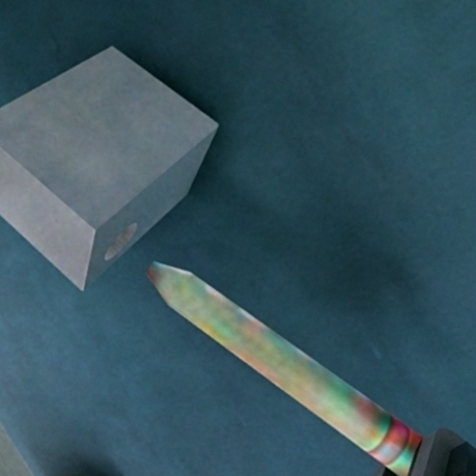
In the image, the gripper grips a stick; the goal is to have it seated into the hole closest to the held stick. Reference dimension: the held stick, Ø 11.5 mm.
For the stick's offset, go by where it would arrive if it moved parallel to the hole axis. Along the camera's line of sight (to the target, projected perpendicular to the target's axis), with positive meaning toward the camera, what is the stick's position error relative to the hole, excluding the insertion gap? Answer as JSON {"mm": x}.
{"mm": 4}

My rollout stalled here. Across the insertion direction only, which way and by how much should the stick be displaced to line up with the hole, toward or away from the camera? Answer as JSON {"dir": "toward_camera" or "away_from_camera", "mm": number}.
{"dir": "away_from_camera", "mm": 4}

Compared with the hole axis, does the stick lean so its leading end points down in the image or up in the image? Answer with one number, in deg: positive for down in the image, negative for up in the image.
5

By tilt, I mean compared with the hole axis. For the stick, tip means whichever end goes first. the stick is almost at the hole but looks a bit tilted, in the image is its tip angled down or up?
its tip is angled down.
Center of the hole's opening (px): (121, 241)
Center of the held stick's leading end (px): (149, 267)
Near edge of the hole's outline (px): (116, 237)
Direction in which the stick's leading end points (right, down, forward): [-0.80, -0.55, 0.25]
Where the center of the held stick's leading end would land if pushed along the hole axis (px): (118, 239)
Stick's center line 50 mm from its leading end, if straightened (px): (286, 386)
